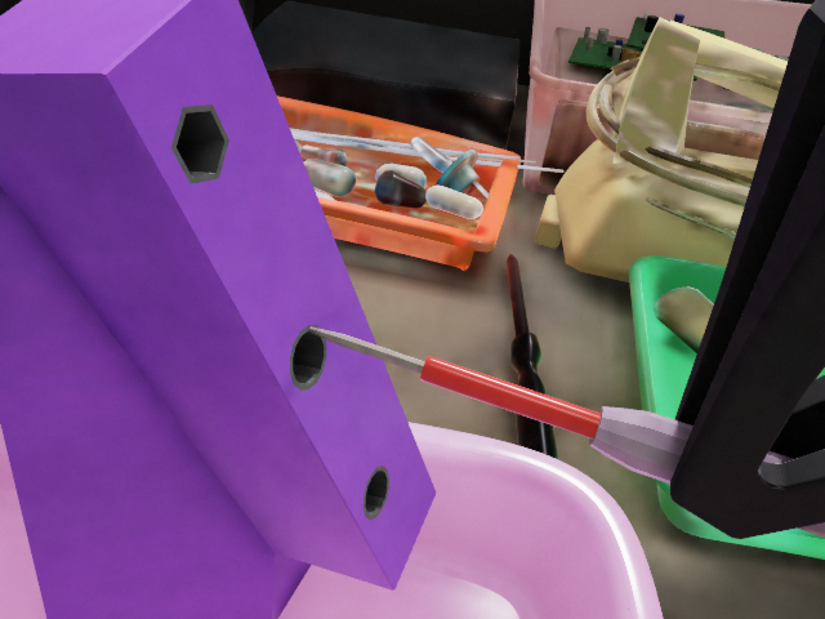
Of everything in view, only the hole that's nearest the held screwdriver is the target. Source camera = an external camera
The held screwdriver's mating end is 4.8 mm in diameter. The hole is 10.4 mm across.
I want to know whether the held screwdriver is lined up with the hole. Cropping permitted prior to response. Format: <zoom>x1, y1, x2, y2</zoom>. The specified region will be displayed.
<zoom>230, 200, 480, 450</zoom>
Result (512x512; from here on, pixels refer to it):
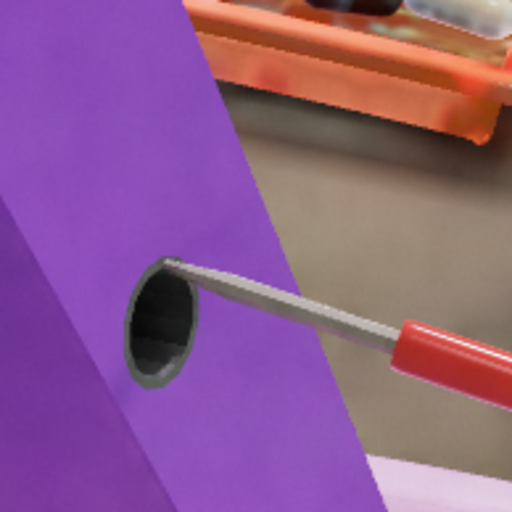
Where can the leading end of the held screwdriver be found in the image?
(164, 264)
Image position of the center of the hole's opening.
(162, 322)
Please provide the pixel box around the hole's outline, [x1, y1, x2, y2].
[129, 267, 193, 378]
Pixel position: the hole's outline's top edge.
(172, 266)
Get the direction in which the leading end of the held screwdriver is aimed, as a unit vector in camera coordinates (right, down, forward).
[-0.94, -0.31, 0.10]
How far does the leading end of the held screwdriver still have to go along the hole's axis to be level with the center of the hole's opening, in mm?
1.1 mm
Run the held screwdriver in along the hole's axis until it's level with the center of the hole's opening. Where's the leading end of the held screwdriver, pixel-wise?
(154, 263)
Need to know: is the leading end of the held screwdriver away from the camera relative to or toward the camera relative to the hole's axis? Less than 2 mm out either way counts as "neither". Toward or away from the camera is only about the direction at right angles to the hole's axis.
Toward
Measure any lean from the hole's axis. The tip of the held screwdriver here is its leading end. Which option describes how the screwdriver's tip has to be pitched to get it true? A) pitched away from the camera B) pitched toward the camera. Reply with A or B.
A
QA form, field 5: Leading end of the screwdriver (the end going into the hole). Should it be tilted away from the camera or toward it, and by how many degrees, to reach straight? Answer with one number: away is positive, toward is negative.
20°
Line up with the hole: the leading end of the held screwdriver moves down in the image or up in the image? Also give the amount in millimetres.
5.2 mm down
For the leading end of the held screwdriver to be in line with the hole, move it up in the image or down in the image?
Down
